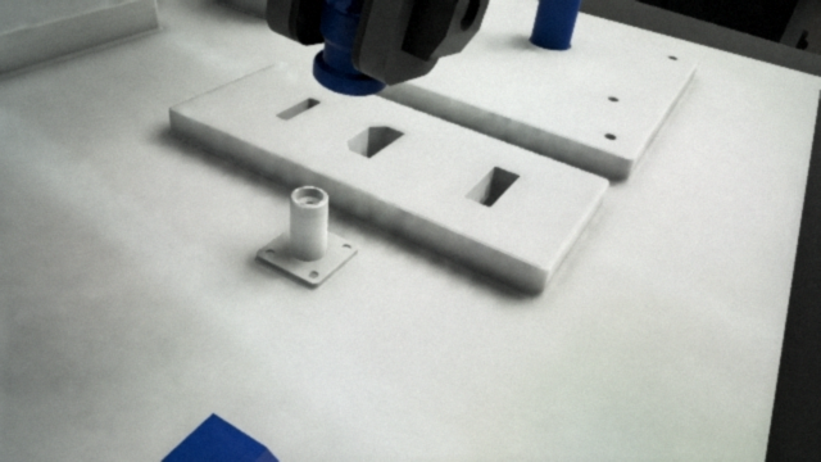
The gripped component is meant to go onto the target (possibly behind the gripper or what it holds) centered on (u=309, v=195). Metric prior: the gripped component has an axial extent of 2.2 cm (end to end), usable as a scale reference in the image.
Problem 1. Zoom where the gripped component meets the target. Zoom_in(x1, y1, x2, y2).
zoom_in(160, 0, 540, 380)
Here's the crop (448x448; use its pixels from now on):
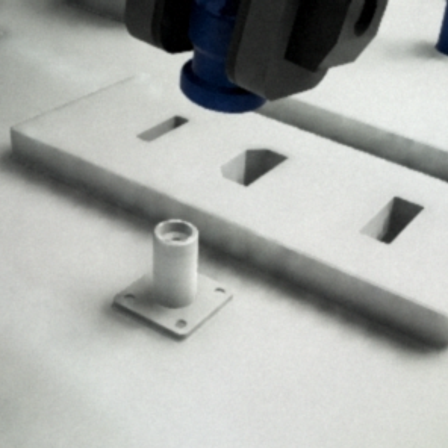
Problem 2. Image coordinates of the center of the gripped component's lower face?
[223, 92]
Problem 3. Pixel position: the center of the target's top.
[175, 231]
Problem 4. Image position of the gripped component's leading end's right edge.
[267, 98]
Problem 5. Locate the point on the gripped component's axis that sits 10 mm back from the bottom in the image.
[231, 33]
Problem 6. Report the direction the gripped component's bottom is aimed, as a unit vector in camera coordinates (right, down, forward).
[-0.19, 0.76, 0.63]
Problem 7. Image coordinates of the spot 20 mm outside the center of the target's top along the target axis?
[177, 132]
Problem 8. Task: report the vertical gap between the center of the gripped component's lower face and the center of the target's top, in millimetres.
28.5
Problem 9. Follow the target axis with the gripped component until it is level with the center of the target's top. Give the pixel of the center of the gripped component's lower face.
[215, 238]
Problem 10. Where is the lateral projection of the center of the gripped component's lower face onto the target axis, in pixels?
[178, 84]
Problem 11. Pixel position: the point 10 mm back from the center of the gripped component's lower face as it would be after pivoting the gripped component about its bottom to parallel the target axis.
[226, 31]
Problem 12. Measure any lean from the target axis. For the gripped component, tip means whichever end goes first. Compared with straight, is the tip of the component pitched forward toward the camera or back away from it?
The tip is pitched back away from the camera.
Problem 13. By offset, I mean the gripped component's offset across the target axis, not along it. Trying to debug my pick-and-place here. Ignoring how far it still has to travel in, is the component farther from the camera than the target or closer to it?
Closer
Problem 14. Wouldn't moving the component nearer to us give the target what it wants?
No
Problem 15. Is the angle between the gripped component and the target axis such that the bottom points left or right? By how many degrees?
4 degrees left
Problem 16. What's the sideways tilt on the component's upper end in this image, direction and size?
Right, 4°
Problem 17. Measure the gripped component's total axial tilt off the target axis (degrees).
6
